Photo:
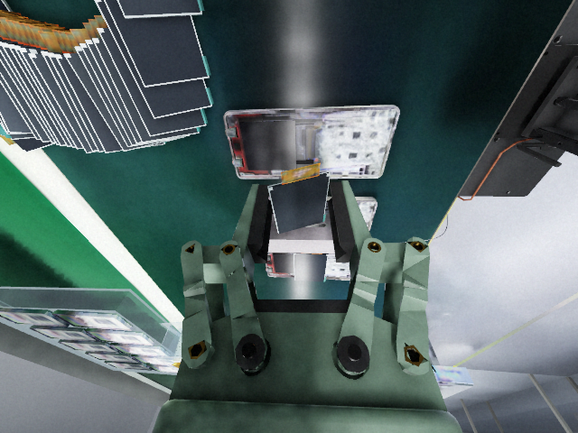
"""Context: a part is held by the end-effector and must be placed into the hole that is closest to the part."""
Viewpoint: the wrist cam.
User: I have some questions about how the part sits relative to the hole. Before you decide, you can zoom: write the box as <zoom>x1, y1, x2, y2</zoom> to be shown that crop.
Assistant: <zoom>220, 150, 330, 260</zoom>
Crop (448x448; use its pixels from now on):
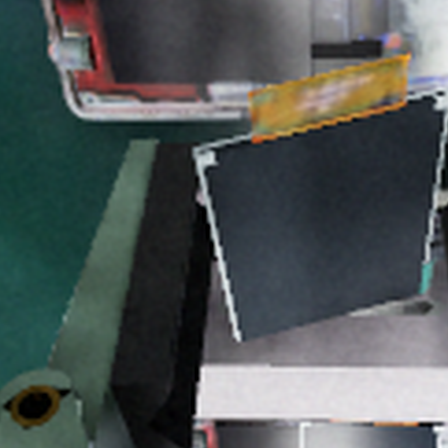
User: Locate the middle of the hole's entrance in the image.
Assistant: (331, 307)
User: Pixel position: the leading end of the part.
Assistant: (334, 314)
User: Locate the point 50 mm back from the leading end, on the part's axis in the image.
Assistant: (328, 166)
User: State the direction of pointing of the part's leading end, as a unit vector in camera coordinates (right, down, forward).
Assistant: [0.08, 0.55, 0.83]
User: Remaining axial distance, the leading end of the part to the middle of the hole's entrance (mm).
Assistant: 1.8 mm
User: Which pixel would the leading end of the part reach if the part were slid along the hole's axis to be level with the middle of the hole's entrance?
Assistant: (334, 317)
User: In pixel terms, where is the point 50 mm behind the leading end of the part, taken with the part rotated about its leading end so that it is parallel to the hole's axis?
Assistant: (328, 203)
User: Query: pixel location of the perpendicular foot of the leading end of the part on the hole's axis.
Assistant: (331, 304)
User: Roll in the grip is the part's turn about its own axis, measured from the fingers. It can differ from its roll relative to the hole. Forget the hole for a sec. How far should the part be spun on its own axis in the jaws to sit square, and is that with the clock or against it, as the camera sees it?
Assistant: 16.2 degrees with the clock
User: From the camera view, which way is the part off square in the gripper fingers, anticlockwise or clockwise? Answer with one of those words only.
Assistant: anticlockwise
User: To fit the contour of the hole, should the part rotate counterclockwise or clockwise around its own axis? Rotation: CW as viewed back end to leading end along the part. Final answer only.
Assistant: Clockwise
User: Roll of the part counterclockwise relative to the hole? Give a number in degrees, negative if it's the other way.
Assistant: 18.0
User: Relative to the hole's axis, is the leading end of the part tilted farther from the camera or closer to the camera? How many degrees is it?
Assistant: Closer, 8.9°
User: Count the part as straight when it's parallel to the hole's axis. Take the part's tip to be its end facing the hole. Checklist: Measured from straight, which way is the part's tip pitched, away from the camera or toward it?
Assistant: The tip is pitched 8.9° toward the camera.
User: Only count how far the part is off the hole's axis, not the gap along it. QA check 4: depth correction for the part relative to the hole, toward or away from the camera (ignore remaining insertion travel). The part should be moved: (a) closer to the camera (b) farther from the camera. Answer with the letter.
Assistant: b
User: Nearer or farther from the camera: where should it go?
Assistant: farther
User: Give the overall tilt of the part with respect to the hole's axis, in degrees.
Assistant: 8.9°
